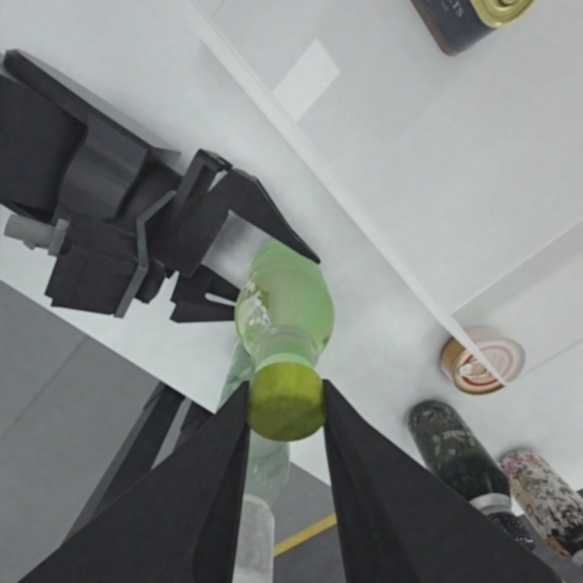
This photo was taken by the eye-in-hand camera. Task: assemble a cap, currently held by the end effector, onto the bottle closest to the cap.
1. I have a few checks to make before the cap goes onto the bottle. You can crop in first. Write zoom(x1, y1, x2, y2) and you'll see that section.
zoom(220, 320, 350, 450)
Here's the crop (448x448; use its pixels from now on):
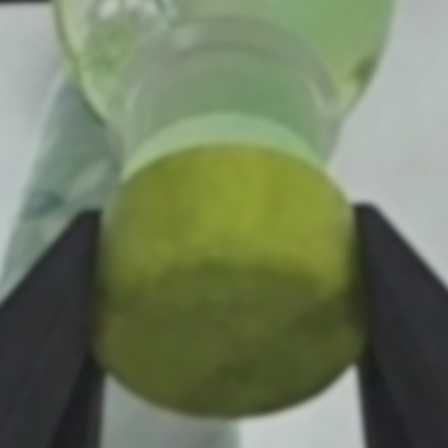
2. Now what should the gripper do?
Swing the cap's tail end 6° towards the camera, pivoting on its leading end. Shift the cap 1.7 mm towards the camera. Then guide it straight on.
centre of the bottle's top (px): [225, 199]
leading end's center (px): [228, 237]
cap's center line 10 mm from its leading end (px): [228, 312]
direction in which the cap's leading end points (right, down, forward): [-0.02, -0.49, 0.87]
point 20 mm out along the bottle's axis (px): [227, 339]
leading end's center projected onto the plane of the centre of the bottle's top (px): [228, 210]
